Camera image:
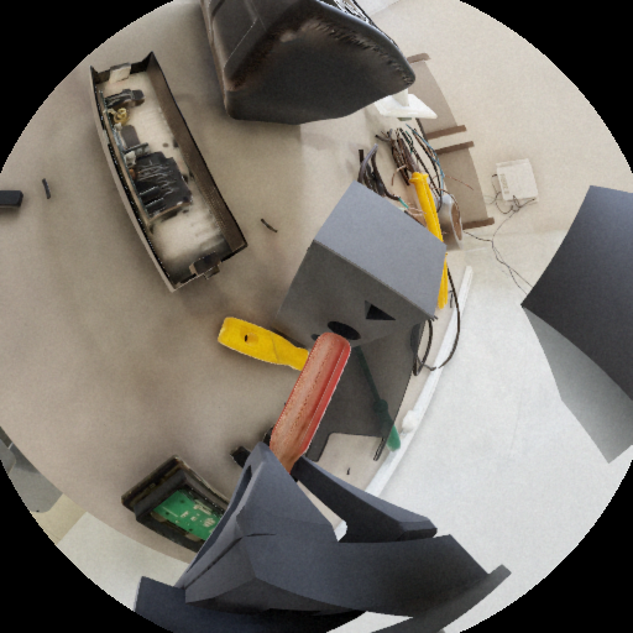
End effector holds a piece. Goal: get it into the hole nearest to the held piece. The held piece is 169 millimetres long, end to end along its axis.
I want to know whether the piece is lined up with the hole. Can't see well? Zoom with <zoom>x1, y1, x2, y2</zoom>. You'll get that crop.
<zoom>250, 310, 420, 480</zoom>
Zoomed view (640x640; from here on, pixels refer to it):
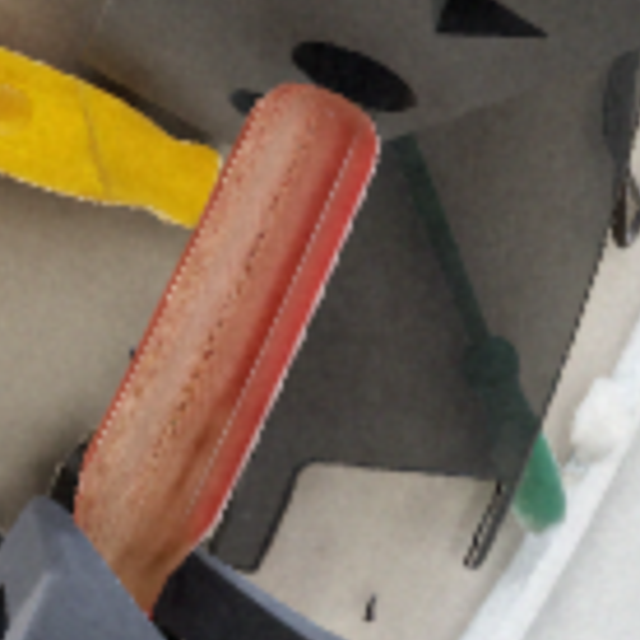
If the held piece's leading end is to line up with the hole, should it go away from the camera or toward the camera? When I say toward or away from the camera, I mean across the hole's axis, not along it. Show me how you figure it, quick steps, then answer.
Leading end at [331, 97], hole at [352, 78]
Gap along the axis ≈ 5.8 mm
Pushed straight in, it lands at [347, 61]
Its miss has a component of 13.2 px toward the camera
Scale that way ≈ 2.64 px/mm
Offset = 13.2 / 2.64 = 5.0 mm
Final answer: away
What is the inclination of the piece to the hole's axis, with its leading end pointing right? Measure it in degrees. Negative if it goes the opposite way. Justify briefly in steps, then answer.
Leading end at [331, 97]
50 mm back along its center line: [172, 443]
If it were straight, that would be at [168, 441]
The difference has a component of 5.1 px right
At about 8.06 px/mm, that's 5.1 / 8.06 = 0.6 mm
Its rear end leans asin(0.6 / 50) = 1° that way, so its leading end points left
Final answer: -1
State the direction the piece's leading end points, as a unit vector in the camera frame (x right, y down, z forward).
[0.41, -0.83, 0.37]
